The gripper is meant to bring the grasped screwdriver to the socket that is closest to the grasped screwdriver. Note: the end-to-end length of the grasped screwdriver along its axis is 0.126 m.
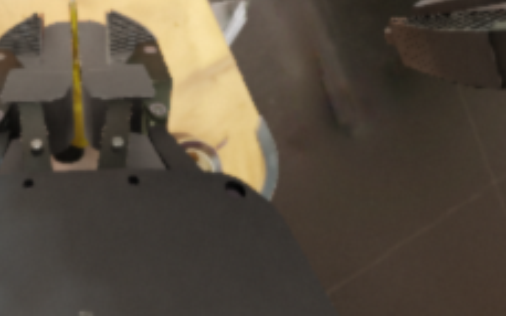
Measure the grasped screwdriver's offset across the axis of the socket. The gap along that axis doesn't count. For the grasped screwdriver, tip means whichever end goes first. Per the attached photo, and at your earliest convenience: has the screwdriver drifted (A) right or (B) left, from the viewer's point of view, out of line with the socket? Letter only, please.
A
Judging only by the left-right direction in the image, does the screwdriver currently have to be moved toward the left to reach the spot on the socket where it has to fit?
Yes
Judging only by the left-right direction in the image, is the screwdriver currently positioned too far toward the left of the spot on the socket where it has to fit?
No
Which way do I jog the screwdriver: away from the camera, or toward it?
toward
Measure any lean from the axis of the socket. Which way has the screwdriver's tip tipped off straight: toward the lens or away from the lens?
Away from the lens, by 8°.
